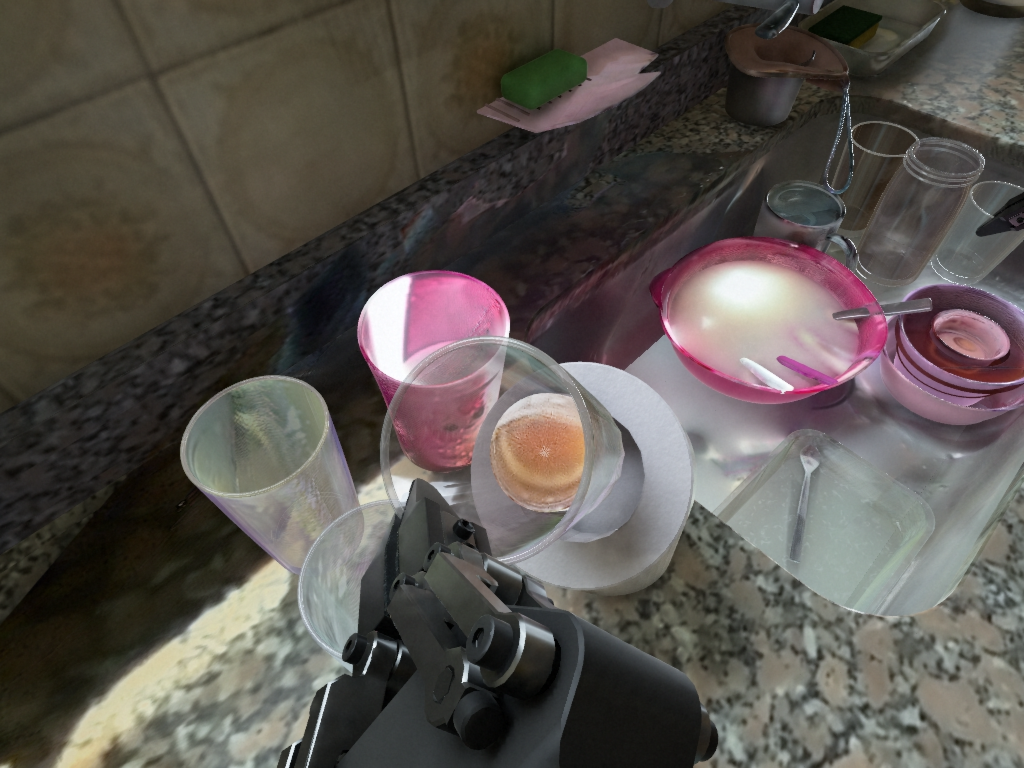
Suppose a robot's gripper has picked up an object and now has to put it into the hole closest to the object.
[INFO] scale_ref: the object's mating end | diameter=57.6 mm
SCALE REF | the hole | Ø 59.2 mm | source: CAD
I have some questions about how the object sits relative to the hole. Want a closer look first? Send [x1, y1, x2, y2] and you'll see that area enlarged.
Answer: [450, 300, 780, 630]
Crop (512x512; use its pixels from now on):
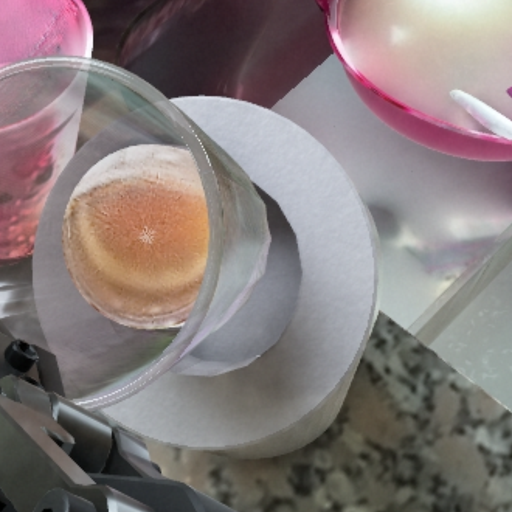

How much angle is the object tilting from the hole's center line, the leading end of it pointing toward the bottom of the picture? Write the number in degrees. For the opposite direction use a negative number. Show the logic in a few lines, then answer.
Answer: Leading end at [179, 237]
50 mm back along its center line: [120, 234]
If it were straight, that would be at [129, 231]
The difference has a component of 2.6 px toward the bottom of the picture
At about 4.53 px/mm, that's 2.6 / 4.53 = 0.6 mm
Its back end leans asin(0.6 / 50) = 1° that way, so its leading end points toward the top of the picture
=> -1

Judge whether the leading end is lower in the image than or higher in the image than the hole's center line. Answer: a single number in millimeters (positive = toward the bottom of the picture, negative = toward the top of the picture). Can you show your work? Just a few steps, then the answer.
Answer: Leading end at [179, 237], hole at [195, 269]
Gap along the axis ≈ 12.7 mm
Pushed straight in, it lands at [189, 238]
Its miss has a component of 30.8 px toward the top of the picture
Scale that way ≈ 3.58 px/mm
Offset = 30.8 / 3.58 = 8.6 mm
=> -8.6

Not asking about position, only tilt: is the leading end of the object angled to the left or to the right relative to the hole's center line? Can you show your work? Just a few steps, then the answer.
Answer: Leading end at [179, 237]
50 mm back along its center line: [120, 234]
If it were straight, that would be at [129, 231]
The difference has a component of 9.1 px to the left
At about 4.34 px/mm, that's 9.1 / 4.34 = 2.1 mm
Its back end leans asin(2.1 / 50) = 2° that way, so its leading end points to the right
=> right

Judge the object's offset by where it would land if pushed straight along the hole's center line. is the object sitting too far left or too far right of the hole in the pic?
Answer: too far left

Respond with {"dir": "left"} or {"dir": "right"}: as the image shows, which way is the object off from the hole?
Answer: {"dir": "left"}
